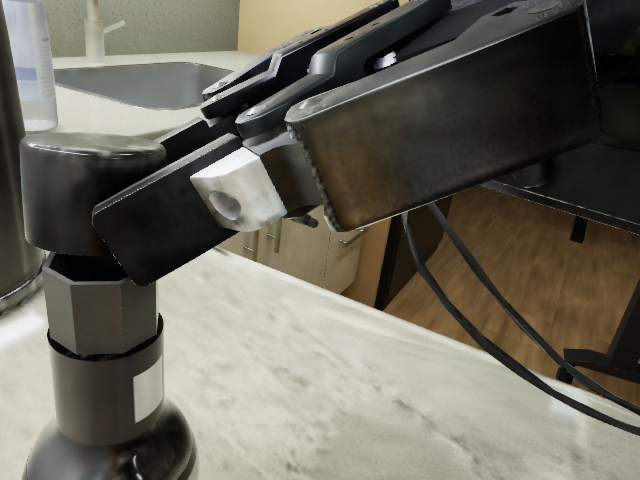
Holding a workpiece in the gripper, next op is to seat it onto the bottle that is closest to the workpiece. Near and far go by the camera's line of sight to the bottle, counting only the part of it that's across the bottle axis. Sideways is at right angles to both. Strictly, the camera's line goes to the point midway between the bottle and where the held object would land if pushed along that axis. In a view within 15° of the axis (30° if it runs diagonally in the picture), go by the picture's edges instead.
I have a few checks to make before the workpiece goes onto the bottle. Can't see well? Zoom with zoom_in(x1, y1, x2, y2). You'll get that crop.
zoom_in(0, 130, 210, 340)
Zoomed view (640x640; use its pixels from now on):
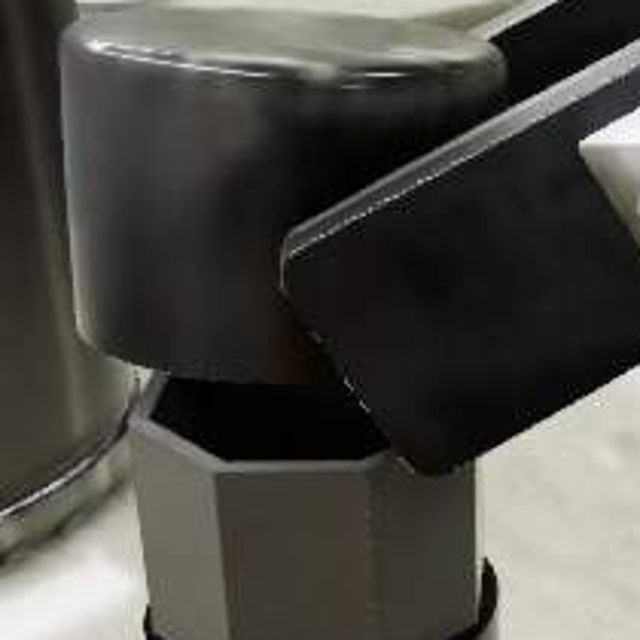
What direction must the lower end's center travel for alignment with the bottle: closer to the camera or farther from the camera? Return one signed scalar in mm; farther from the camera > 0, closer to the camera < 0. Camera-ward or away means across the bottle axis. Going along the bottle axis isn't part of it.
-3.6
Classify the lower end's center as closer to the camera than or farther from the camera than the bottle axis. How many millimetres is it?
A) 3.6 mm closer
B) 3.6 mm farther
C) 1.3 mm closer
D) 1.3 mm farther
B
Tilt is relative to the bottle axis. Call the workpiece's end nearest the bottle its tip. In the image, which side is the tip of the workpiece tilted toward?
Left
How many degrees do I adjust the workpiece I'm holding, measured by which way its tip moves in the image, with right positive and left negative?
2°
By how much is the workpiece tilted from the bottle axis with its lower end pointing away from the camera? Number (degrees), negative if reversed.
-8
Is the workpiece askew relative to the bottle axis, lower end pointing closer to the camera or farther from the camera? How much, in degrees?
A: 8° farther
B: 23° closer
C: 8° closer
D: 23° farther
C
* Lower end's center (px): (303, 320)
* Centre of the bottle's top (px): (315, 390)
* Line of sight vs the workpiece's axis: 72°
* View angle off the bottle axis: 62°
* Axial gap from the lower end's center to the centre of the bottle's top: 4.9 mm
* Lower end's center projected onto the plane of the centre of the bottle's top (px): (306, 371)
